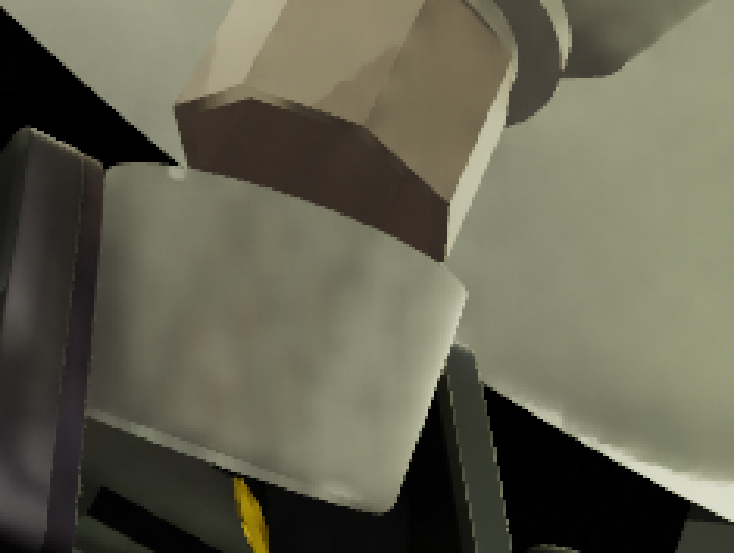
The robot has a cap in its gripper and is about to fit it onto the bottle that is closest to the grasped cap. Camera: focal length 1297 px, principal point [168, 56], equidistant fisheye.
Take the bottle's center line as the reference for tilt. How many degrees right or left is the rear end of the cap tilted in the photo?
7° right.

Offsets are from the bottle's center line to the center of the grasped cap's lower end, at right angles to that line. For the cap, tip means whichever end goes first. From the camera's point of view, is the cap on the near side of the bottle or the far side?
The far side.

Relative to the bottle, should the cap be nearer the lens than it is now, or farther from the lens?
Nearer

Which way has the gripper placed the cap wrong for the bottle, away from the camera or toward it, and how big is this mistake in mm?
Away from the camera, 3 mm.

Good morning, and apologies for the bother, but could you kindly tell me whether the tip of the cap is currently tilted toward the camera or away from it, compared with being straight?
Toward

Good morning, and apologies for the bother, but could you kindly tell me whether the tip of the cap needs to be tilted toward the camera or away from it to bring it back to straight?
Away
